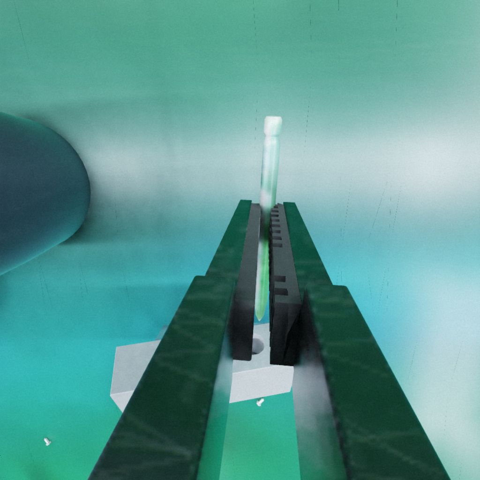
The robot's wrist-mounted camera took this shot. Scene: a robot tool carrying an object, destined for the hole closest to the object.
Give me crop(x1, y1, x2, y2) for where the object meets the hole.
crop(180, 250, 340, 410)
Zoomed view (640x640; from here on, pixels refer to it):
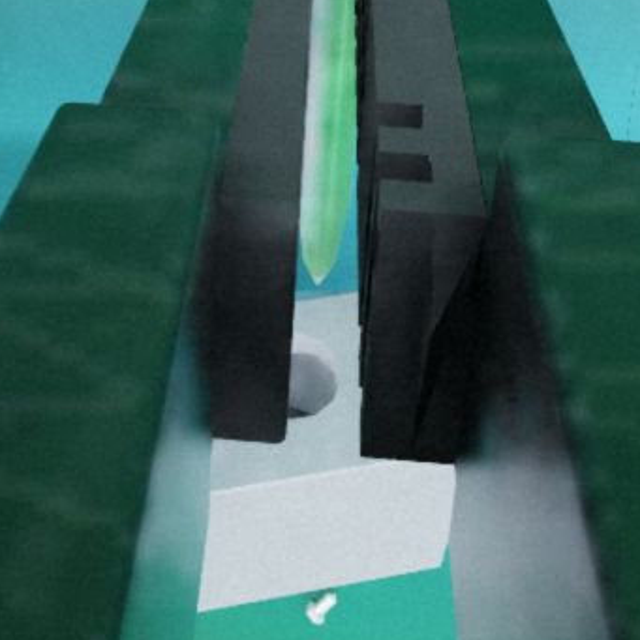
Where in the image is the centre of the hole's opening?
(293, 374)
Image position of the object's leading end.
(317, 286)
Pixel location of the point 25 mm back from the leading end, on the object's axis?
(333, 49)
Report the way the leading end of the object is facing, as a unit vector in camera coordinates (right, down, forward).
[-0.03, 0.90, 0.43]
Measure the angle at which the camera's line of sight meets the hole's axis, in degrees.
28.5°
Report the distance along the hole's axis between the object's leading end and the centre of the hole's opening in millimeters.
16.9 mm
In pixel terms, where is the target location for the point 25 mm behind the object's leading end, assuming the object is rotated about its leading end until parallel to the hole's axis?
(333, 109)
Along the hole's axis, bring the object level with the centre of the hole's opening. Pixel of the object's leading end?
(309, 378)
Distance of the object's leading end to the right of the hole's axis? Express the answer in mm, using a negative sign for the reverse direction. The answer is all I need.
1.6
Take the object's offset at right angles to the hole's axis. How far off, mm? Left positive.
-1.6 mm
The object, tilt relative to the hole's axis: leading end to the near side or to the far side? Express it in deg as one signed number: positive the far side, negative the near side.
-17.4
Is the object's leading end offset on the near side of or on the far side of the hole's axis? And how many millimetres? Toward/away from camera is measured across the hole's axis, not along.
Near side, 0.2 mm
